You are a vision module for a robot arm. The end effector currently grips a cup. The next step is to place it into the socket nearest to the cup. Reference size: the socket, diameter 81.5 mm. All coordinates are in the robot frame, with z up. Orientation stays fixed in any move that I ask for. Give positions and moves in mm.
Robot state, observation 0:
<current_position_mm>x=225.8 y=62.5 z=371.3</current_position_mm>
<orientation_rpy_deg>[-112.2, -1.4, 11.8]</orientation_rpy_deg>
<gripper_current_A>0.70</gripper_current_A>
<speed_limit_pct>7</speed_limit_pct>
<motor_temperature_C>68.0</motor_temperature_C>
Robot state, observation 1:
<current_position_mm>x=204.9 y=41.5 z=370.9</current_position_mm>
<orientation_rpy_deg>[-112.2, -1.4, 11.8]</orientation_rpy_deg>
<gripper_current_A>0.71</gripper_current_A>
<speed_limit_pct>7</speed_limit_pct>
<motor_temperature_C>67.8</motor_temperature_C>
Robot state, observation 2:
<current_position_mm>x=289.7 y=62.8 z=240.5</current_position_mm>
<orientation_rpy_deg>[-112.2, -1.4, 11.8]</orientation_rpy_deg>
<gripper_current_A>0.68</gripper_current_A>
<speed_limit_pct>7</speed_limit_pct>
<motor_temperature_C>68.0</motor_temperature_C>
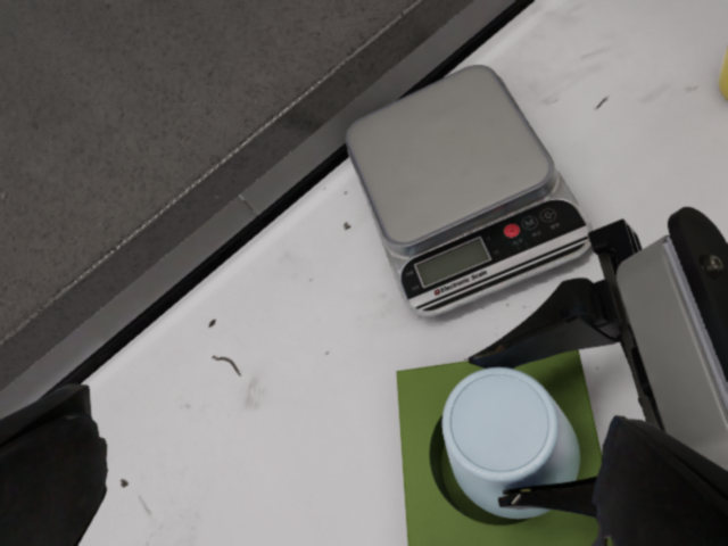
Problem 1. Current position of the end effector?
x=289.7 y=62.8 z=240.5
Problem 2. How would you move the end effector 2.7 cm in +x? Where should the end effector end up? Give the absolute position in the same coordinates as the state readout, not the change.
x=316.7 y=62.8 z=240.5
